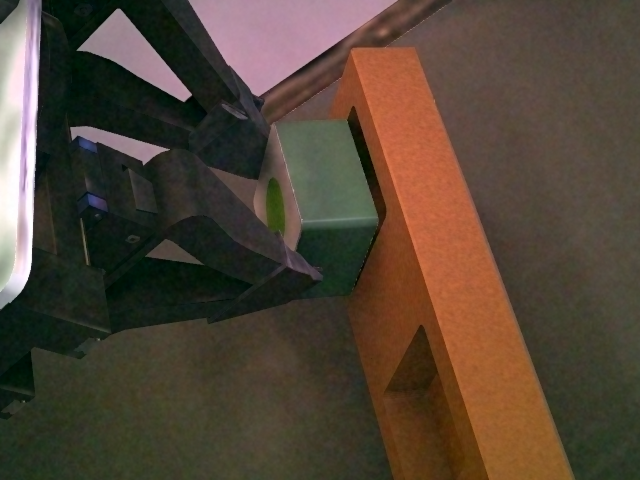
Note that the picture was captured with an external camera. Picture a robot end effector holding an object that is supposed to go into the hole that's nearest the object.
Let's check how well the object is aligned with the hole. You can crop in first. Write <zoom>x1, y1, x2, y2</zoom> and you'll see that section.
<zoom>150, 10, 540, 400</zoom>
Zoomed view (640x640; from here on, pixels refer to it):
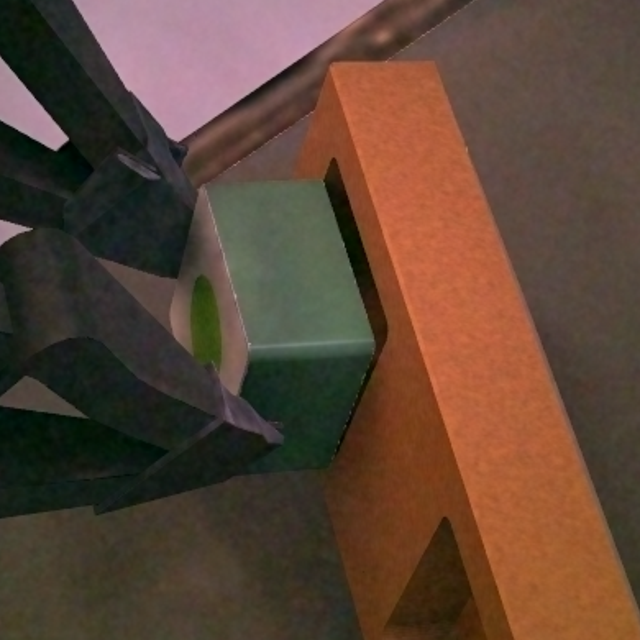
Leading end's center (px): [325, 325]
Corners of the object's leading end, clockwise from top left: [322, 173], [378, 345], [328, 473], [279, 307]
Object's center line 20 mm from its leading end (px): [214, 332]
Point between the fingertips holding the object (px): [243, 337]
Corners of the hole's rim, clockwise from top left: [333, 151], [390, 331], [332, 464], [284, 291]
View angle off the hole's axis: 71°
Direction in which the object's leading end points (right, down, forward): [0.95, -0.07, 0.29]
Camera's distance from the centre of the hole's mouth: 33.2 cm

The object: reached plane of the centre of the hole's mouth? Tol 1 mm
Yes
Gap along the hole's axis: 0.6 mm
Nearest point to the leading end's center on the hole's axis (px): [329, 310]
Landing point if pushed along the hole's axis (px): [329, 325]
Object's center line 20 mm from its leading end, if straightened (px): [214, 330]

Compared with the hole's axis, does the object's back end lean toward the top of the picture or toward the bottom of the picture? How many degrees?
Down, 1°

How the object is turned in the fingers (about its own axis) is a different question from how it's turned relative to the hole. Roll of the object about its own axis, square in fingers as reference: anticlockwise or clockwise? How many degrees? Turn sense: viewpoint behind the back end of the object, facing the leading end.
Clockwise, 1°

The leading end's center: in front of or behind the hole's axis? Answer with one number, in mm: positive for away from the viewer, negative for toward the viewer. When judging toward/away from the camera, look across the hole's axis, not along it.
2.6

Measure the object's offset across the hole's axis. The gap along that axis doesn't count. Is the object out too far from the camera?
Yes

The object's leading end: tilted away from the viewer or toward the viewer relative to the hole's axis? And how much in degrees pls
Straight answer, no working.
Toward, 1°

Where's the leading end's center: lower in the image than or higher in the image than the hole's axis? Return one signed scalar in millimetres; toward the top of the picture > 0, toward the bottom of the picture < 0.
-2.5

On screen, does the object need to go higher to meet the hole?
Yes
